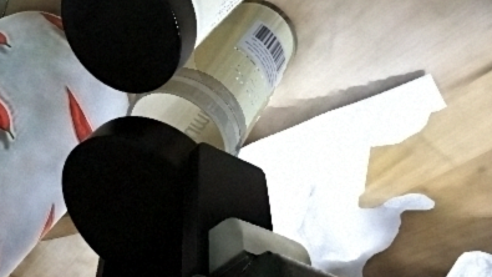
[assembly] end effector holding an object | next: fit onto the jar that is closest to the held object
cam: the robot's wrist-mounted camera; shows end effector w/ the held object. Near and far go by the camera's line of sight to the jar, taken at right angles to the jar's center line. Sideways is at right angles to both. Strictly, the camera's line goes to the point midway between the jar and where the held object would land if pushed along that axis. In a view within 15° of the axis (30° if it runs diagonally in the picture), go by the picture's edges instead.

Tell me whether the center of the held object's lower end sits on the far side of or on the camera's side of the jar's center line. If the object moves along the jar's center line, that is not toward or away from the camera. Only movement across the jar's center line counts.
Camera's side
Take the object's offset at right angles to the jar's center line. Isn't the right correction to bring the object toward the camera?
No
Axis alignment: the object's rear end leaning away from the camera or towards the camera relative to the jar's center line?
Towards
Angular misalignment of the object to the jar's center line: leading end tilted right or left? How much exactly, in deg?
Right, 3°
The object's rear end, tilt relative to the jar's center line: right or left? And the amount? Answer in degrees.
Left, 3°
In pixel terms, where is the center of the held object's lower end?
(153, 192)
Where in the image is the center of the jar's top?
(174, 139)
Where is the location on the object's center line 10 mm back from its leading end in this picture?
(136, 211)
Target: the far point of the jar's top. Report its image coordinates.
(151, 169)
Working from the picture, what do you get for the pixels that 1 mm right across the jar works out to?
2.5
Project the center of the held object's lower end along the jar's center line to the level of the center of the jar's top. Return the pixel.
(208, 119)
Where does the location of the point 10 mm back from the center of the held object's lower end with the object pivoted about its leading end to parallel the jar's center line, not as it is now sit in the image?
(136, 214)
